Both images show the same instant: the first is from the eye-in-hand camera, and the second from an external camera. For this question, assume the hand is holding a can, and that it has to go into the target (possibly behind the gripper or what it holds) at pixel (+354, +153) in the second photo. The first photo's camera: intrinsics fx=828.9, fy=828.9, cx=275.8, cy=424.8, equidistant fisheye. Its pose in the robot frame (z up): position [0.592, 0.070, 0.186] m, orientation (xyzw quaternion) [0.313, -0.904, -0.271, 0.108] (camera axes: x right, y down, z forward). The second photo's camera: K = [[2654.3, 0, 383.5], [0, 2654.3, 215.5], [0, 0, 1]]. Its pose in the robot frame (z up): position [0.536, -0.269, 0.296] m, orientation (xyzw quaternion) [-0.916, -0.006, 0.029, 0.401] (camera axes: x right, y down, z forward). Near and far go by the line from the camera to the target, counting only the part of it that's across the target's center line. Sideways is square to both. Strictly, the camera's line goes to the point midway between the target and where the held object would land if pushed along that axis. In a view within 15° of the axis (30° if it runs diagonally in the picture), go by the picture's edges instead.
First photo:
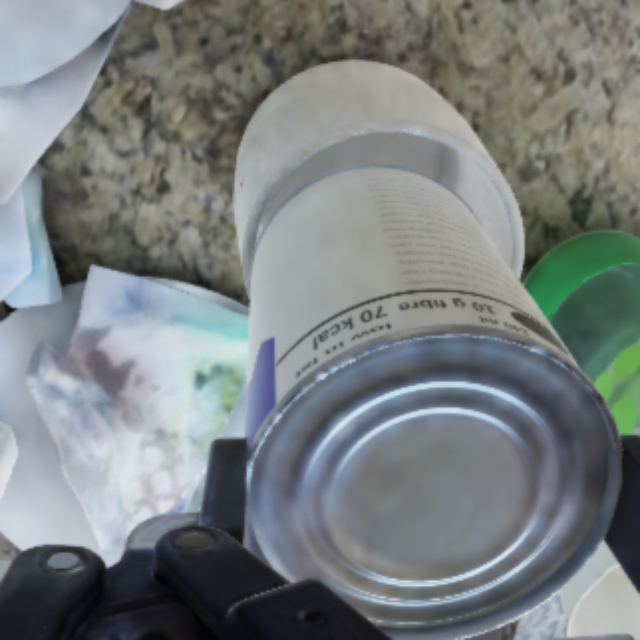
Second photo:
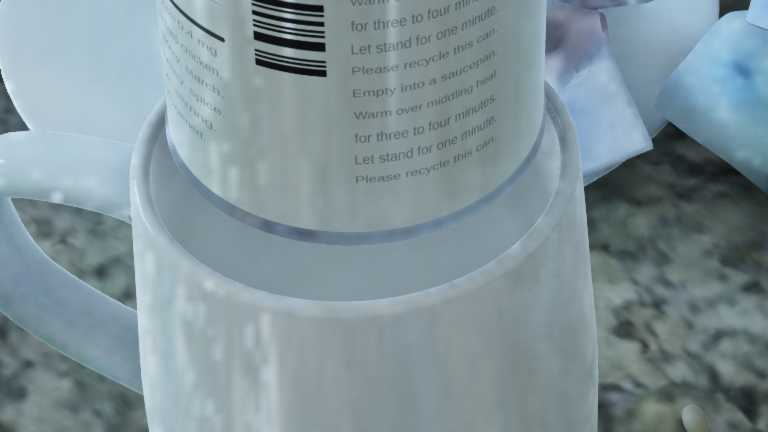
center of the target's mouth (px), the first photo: x=387, y=260
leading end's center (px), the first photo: x=372, y=282
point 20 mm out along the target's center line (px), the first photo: x=397, y=287
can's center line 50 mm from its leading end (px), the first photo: x=394, y=357
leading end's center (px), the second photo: x=355, y=114
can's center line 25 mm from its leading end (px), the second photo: x=352, y=16
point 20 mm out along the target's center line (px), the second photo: x=348, y=75
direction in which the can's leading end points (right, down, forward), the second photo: [0.02, 0.72, 0.69]
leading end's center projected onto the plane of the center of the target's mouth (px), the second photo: x=357, y=129
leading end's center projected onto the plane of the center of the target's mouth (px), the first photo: x=370, y=277
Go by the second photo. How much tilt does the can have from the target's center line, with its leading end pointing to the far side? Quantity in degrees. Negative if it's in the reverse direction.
1
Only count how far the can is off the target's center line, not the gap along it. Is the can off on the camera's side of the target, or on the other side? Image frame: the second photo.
the other side
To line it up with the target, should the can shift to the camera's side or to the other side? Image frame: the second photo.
the camera's side
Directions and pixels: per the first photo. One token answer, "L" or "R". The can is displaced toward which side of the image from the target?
L
